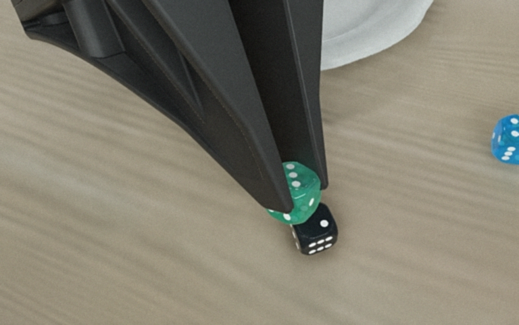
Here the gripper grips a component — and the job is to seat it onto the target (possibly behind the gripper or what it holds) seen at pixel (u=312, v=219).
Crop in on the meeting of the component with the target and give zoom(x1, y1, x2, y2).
zoom(240, 180, 370, 310)
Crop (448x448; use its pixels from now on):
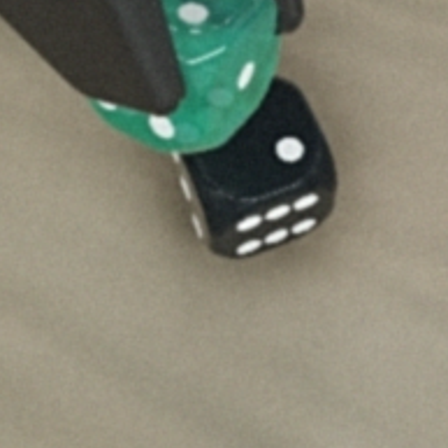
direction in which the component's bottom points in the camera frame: [0.00, 0.80, 0.60]
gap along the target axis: 11 mm
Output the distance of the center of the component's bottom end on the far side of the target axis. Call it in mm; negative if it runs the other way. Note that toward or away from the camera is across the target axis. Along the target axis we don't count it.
-2
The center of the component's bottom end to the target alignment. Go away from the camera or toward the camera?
away
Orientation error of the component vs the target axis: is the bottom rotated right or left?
left
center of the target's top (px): (249, 134)
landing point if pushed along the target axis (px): (179, 154)
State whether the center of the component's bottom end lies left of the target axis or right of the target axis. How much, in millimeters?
left, 7 mm
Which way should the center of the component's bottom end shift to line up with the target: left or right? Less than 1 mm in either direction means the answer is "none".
right
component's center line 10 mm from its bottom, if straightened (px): (171, 48)
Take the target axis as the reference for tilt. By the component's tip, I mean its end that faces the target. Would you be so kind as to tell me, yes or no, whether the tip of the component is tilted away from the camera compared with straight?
No
